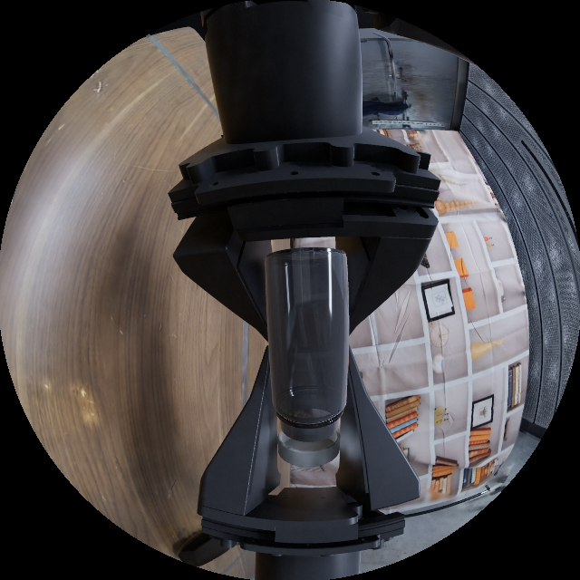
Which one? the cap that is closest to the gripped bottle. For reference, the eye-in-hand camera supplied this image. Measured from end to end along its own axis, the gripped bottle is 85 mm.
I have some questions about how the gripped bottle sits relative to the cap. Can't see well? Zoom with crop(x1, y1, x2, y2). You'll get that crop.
crop(90, 230, 430, 570)
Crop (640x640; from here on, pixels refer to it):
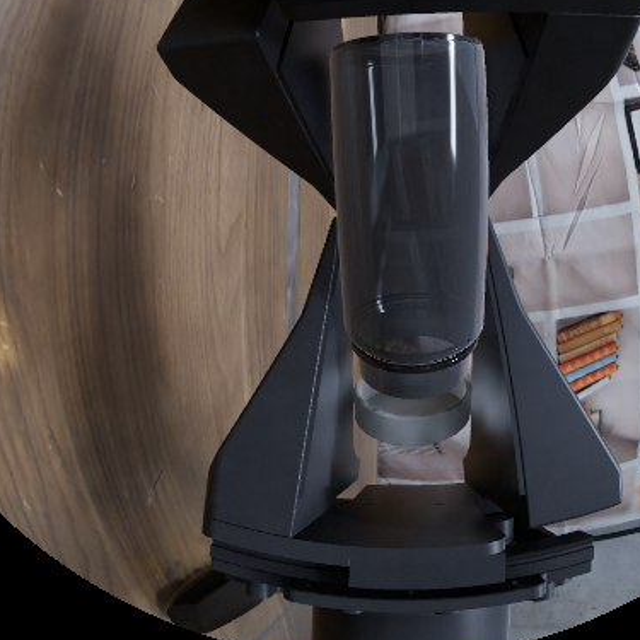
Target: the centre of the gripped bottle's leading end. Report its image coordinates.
(414, 364)
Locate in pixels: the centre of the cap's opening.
(412, 386)
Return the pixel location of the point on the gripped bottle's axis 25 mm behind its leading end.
(413, 288)
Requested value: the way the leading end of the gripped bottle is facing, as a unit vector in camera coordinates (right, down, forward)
[0.04, 1.00, 0.00]
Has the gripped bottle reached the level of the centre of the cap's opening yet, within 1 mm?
no
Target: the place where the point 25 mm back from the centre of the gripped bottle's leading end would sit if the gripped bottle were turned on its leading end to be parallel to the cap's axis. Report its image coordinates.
(413, 282)
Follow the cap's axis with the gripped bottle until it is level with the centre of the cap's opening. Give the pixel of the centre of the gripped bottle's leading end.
(414, 397)
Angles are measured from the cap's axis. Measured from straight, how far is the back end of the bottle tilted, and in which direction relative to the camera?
11°, toward the camera
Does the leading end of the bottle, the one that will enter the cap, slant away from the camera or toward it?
away
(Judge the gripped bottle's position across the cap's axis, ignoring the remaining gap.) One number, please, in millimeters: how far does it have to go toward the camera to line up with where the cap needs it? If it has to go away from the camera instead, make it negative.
-7 mm
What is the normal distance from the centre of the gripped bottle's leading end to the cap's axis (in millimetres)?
7
